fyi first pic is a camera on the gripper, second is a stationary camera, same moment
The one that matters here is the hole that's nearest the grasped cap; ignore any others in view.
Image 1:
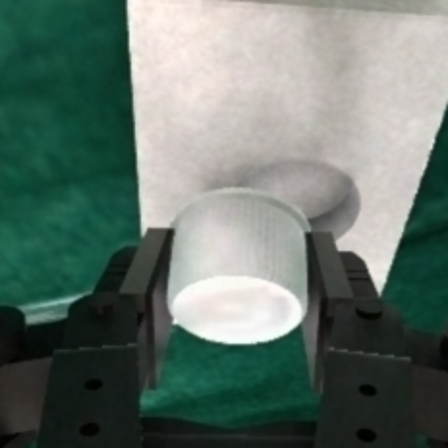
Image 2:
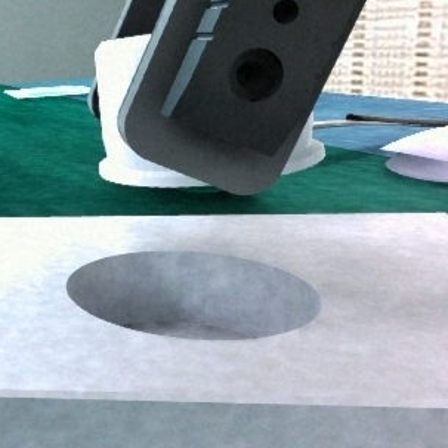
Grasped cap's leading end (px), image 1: [240, 234]
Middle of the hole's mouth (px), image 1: [294, 208]
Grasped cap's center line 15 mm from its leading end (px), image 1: [238, 286]
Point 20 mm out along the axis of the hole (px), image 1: [298, 264]
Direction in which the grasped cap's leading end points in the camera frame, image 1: [0.02, -0.77, 0.64]
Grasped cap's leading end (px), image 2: [206, 162]
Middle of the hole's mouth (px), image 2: [186, 287]
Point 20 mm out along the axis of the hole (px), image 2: [188, 156]
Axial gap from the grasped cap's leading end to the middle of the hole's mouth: 16.2 mm
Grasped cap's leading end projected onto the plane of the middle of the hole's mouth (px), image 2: [204, 255]
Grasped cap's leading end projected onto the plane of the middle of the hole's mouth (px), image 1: [240, 190]

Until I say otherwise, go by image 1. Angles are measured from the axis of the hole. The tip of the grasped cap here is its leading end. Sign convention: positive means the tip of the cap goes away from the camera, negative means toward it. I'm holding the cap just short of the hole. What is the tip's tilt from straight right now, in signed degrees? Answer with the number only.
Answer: -6

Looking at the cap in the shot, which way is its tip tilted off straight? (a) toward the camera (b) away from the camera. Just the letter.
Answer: a

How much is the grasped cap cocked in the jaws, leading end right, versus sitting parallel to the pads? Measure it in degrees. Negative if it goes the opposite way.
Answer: 0

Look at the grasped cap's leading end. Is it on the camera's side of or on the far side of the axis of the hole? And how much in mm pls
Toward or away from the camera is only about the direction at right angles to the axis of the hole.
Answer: 7.4 mm to the camera's side

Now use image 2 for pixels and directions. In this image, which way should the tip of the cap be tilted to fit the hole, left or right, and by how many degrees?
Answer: Left, 6 degrees
